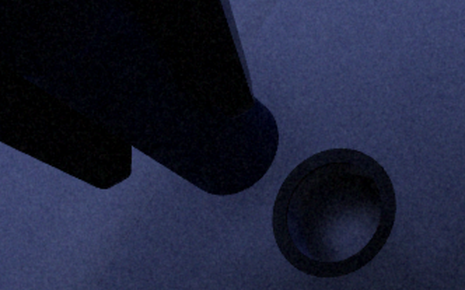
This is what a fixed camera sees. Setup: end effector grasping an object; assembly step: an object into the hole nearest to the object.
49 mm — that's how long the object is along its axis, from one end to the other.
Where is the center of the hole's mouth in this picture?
(333, 211)

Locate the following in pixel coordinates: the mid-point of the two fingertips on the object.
(189, 122)

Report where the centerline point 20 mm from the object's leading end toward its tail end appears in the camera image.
(170, 100)

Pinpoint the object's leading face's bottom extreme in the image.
(227, 196)

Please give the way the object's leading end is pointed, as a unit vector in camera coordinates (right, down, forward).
[0.26, 0.42, 0.87]

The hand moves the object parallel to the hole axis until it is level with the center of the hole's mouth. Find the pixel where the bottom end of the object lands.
(281, 180)

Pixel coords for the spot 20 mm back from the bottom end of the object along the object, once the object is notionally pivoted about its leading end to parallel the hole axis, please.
(169, 103)

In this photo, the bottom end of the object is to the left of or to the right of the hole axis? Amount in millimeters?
9.7 mm left

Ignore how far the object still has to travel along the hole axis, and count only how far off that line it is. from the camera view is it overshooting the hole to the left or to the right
to the left

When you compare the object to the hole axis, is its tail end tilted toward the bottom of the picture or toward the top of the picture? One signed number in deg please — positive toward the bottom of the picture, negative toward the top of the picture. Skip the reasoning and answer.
-1

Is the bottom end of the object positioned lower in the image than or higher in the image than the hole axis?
higher
